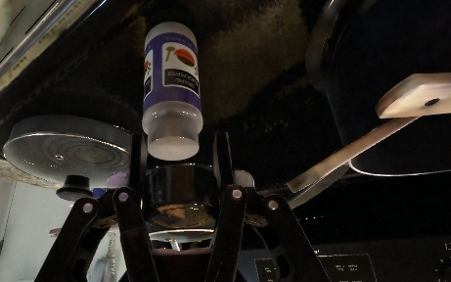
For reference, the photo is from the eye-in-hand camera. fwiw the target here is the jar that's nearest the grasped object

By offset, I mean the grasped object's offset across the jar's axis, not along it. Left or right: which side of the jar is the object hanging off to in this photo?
right
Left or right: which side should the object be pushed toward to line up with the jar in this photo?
left
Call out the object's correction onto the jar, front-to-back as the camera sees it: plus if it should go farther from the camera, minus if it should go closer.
+23.2 mm
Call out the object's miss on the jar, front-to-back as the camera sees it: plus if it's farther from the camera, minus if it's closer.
-23.2 mm
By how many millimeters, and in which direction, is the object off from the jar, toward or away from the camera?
23.2 mm toward the camera
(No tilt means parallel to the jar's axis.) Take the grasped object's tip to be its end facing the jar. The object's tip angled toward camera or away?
away
